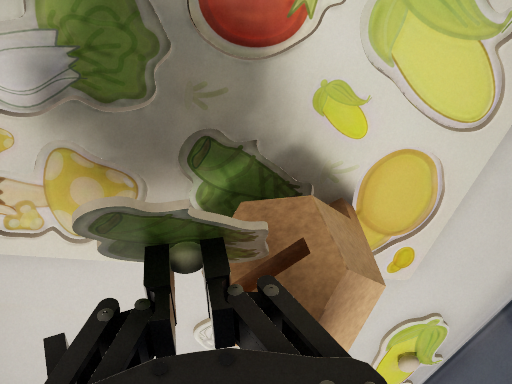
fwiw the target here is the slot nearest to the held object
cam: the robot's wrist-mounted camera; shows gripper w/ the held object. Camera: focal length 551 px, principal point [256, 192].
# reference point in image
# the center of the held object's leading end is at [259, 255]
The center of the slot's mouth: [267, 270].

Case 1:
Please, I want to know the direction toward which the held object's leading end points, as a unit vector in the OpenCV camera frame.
[0.56, 0.23, 0.79]
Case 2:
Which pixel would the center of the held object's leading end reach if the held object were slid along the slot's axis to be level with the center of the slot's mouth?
[267, 258]
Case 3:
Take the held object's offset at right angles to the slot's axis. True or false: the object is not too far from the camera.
False
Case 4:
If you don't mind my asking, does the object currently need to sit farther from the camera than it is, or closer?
closer
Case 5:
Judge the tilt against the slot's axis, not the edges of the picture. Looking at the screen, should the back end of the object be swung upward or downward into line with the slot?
upward
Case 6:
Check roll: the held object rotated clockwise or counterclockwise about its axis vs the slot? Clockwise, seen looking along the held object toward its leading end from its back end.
clockwise
